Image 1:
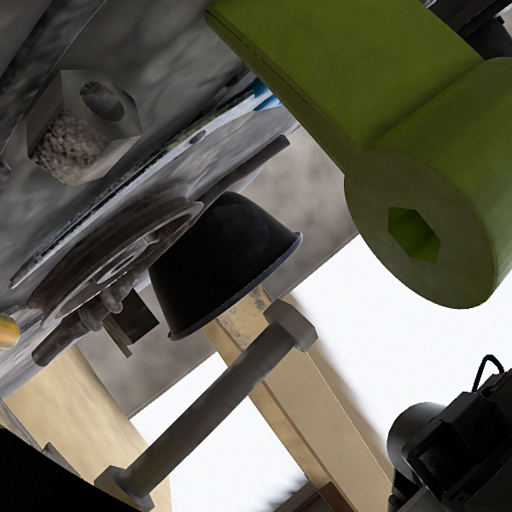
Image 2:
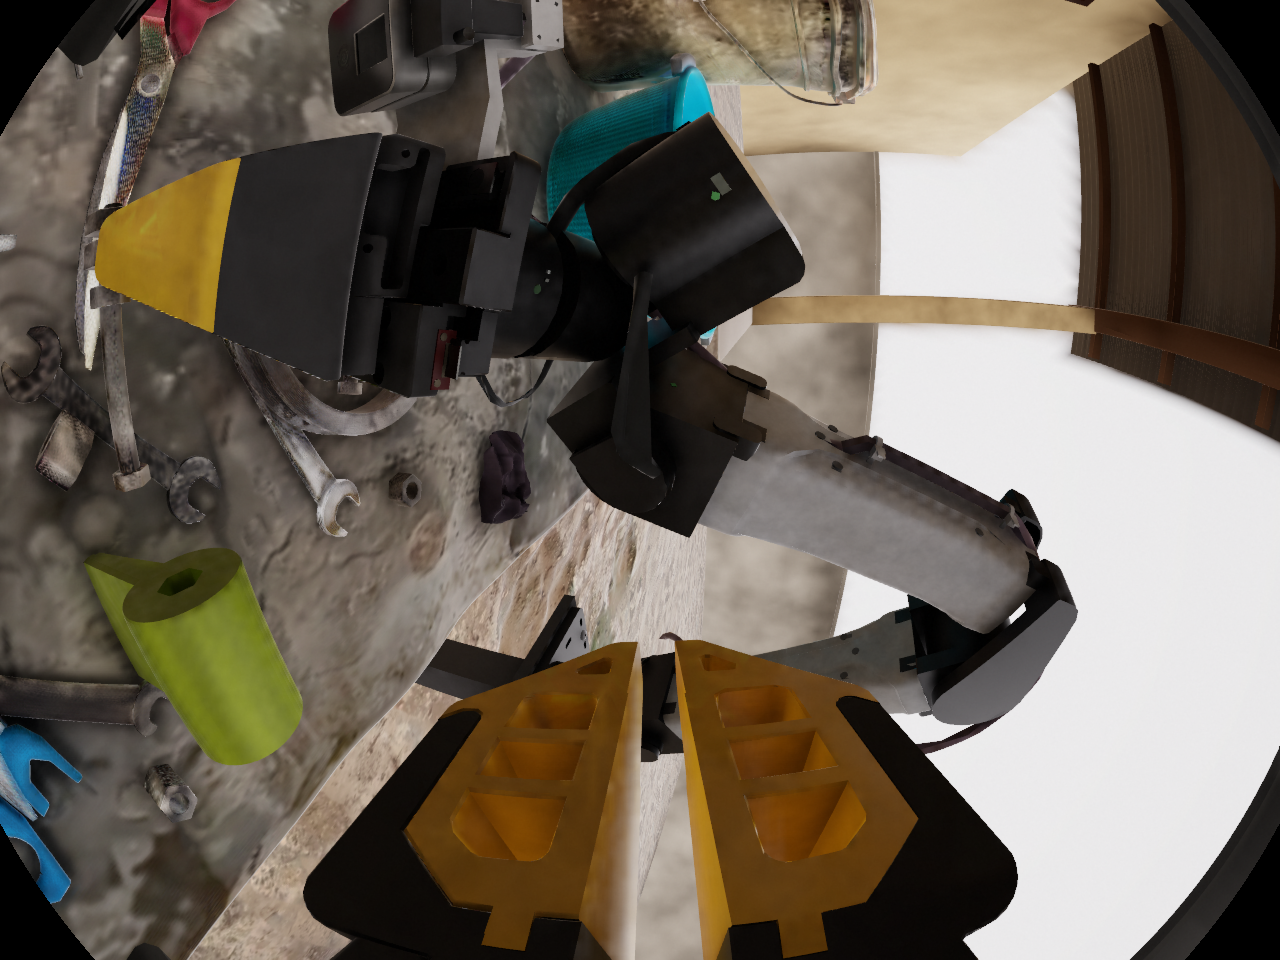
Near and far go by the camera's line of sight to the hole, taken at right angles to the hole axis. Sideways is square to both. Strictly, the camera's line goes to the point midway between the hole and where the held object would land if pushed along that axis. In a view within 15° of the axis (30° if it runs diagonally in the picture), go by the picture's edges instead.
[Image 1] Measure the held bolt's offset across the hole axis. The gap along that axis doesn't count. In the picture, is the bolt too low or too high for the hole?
It's too high in the picture.

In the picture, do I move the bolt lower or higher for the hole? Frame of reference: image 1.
Move it lower in the picture.

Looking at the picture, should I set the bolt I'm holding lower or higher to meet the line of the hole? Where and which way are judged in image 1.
lower

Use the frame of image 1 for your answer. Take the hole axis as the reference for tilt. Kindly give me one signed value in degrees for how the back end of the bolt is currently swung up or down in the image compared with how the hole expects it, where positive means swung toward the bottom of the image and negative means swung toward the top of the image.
+7°

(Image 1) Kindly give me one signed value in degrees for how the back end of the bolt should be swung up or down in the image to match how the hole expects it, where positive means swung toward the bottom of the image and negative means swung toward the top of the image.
-7°

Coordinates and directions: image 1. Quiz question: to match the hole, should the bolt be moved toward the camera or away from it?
Toward it
